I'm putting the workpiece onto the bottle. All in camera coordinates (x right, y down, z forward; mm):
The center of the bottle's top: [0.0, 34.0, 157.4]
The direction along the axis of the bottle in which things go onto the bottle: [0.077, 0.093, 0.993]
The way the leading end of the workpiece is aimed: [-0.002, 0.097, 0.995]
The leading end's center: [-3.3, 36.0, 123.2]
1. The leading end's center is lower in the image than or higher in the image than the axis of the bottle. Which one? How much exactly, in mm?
lower, 5.2 mm
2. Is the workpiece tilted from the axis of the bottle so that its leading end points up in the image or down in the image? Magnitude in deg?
0°
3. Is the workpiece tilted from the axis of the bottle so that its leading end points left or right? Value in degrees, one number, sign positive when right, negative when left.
-5
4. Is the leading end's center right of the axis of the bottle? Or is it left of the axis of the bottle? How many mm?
left, 0.6 mm
